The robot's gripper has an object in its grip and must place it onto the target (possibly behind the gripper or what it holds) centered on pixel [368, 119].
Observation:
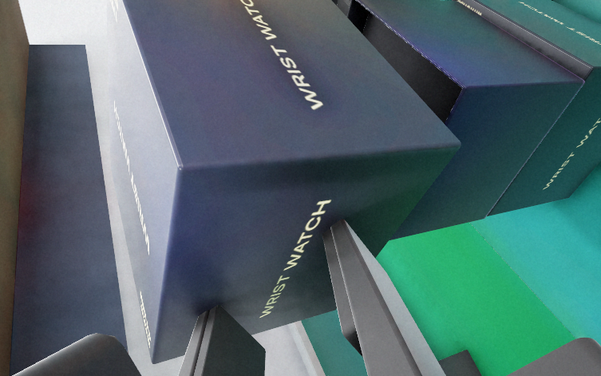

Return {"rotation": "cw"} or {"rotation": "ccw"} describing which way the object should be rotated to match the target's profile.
{"rotation": "ccw"}
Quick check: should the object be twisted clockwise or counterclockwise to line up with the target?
counterclockwise
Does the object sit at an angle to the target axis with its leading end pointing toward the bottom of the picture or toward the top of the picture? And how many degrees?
down, 1.9 degrees
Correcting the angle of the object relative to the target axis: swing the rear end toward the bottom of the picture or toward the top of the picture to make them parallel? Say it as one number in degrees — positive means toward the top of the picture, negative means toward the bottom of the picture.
-1.9
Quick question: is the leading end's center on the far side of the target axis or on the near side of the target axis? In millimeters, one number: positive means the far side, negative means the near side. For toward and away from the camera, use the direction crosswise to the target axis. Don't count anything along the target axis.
-29.6
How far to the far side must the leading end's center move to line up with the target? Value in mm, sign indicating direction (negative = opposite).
29.6
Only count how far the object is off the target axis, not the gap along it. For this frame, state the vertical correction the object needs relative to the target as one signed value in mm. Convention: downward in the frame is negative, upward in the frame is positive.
+12.4 mm
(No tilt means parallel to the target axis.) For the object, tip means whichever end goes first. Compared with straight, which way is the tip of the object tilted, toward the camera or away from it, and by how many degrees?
Away from the camera, 4.4°
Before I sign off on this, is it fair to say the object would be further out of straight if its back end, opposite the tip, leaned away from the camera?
No
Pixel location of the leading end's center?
[325, 152]
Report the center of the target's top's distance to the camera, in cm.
21.1 cm
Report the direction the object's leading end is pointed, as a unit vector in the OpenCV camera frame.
[0.87, -0.11, 0.47]
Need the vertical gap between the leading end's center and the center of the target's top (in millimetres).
42.0 mm
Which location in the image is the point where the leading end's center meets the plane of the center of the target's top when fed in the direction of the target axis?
[409, 142]
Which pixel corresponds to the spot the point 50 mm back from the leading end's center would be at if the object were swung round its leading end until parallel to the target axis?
[199, 166]
